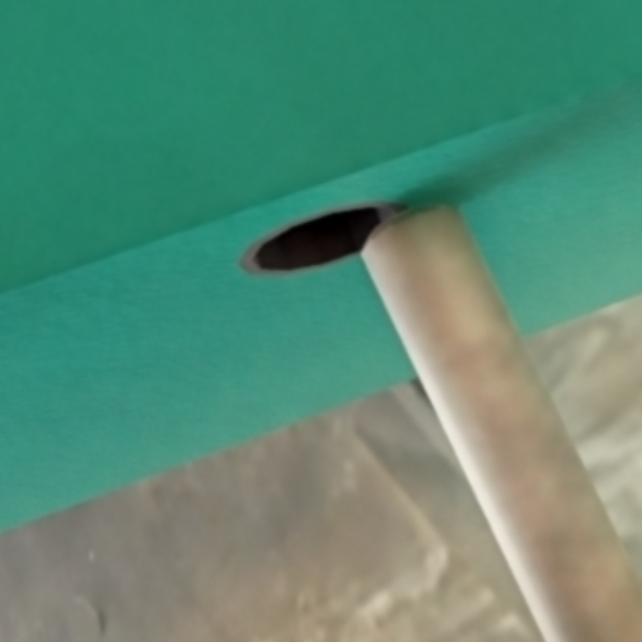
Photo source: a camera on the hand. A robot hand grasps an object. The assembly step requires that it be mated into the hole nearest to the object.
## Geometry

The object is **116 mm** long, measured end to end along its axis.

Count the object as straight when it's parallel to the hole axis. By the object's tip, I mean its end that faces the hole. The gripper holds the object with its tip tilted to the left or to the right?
The tip is tilted to the left.
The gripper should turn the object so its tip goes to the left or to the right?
So the tip goes to the right.
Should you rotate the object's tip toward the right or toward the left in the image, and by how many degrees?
Toward the right, 4.4°
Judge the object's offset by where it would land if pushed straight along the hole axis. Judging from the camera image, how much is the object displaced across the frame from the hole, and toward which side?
7.2 mm toward the right
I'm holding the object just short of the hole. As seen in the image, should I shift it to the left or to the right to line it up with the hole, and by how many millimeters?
To the left, 7.2 mm
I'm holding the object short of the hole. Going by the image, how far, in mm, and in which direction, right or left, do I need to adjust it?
7.2 mm, left
